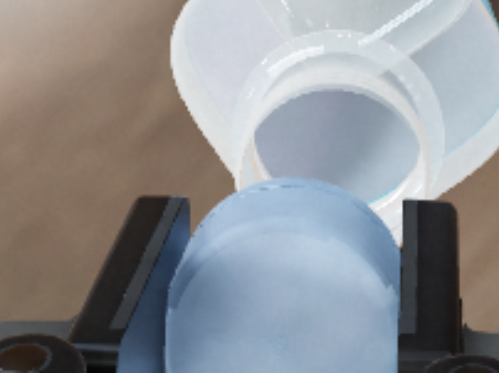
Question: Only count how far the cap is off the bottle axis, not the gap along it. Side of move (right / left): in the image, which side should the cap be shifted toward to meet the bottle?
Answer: Right

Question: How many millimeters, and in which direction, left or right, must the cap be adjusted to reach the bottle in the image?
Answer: 3.2 mm, right

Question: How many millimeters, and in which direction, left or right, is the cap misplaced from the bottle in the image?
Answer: 3.2 mm, left

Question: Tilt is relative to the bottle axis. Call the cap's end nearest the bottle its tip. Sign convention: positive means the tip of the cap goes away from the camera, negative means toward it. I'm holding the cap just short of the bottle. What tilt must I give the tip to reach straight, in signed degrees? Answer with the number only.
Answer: -4.0

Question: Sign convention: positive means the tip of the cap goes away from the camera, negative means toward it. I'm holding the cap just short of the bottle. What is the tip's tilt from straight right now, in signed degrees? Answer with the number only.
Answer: 4.0

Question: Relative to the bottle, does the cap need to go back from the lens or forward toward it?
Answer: Forward toward the lens, 14.4 mm.

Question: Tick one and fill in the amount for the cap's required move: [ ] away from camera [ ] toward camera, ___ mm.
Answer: Toward camera, 14.4 mm
